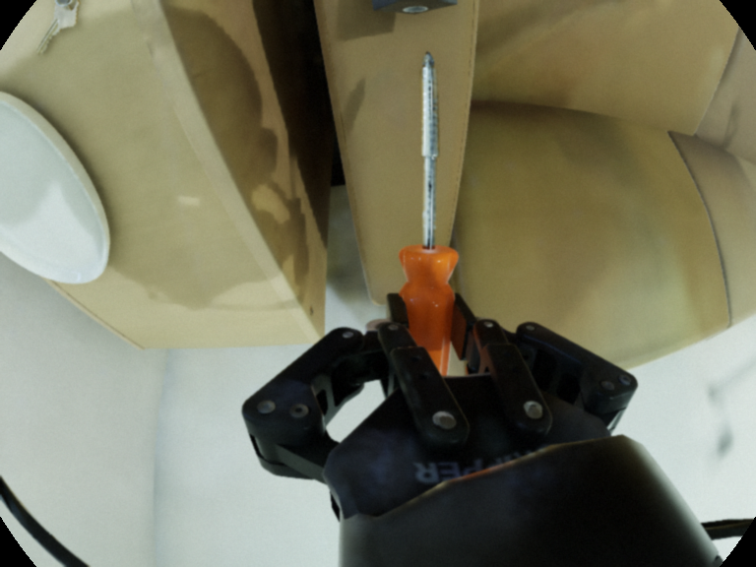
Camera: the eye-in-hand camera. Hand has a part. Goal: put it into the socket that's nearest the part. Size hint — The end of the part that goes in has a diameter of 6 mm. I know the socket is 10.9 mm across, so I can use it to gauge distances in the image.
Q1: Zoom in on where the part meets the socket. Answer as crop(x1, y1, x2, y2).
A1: crop(350, 0, 480, 130)
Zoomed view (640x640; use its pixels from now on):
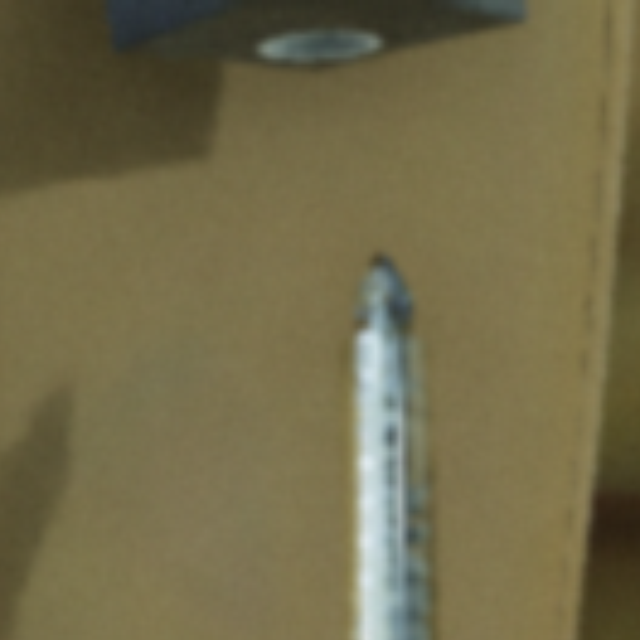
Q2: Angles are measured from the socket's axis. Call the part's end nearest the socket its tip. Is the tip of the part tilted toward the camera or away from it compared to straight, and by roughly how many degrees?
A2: Away from the camera, 20°
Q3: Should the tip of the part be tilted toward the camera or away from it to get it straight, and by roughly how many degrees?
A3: Toward the camera, 20°
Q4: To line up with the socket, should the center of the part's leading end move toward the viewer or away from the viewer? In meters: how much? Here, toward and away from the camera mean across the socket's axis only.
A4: Unclear from this view: somewhere between 0.0020 m away and 0.0130 m away. A closer look or another angle would help.
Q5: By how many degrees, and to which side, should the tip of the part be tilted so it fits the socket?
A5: 3° to the left
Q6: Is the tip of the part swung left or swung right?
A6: It's swung right.
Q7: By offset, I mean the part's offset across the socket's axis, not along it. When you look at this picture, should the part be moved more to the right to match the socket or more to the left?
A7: left
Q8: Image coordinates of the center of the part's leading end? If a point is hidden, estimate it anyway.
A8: [380, 255]
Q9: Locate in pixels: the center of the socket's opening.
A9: [320, 46]
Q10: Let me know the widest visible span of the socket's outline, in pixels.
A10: 103
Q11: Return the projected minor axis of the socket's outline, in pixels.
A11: 22
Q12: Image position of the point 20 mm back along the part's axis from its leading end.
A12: [386, 422]
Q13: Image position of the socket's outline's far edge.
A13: [321, 56]
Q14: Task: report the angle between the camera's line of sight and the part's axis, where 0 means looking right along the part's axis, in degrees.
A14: 64
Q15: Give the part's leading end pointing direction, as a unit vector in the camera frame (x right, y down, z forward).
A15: [-0.01, -0.96, -0.29]
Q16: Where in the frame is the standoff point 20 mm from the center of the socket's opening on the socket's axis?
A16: [339, 209]
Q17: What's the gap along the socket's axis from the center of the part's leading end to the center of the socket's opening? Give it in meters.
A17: 0.0264 m
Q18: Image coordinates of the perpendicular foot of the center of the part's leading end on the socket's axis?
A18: [345, 263]
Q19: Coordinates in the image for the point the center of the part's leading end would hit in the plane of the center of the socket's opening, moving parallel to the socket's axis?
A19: [354, 27]
